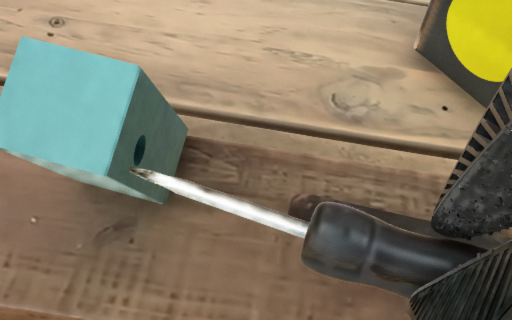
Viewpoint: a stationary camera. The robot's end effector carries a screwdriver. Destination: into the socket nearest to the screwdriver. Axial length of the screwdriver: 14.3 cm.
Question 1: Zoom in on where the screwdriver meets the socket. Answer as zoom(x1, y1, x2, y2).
zoom(80, 110, 250, 280)
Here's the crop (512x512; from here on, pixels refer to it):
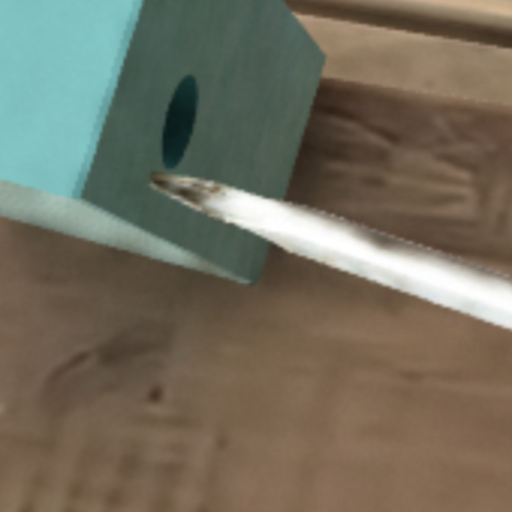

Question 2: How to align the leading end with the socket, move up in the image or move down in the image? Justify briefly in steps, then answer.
Leading end at [150, 178], socket at [180, 122]
Gap along the axis ≈ 0.8 mm
Pushed straight in, it lands at [142, 176]
Its miss has a component of 61.7 px down in the image
Scale that way ≈ 10.61 px/mm
Offset = 61.7 / 10.61 = 5.8 mm
So: up

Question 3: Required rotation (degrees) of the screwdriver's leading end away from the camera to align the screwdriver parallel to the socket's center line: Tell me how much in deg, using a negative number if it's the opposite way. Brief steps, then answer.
If it were straight, the screwdriver would be seen about 73° from end-on
It's seen about 69° from end-on
Its rear end leans 73 - 69 = 4° toward the camera, so its leading end points away from the camera
So: -4

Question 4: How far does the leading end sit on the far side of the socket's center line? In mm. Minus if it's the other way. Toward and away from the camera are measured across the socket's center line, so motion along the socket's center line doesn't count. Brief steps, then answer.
Leading end at [150, 178], socket at [180, 122]
Gap along the axis ≈ 0.8 mm
Pushed straight in, it lands at [142, 176]
Its miss has a component of 21.9 px toward the camera
Scale that way ≈ 3.18 px/mm
Offset = 21.9 / 3.18 = 6.9 mm
So: -6.9

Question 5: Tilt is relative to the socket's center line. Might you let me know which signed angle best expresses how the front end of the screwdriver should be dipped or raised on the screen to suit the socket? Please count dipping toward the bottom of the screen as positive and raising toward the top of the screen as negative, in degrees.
+4°
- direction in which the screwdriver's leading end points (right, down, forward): [-0.93, -0.31, 0.18]
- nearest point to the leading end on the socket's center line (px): [187, 124]
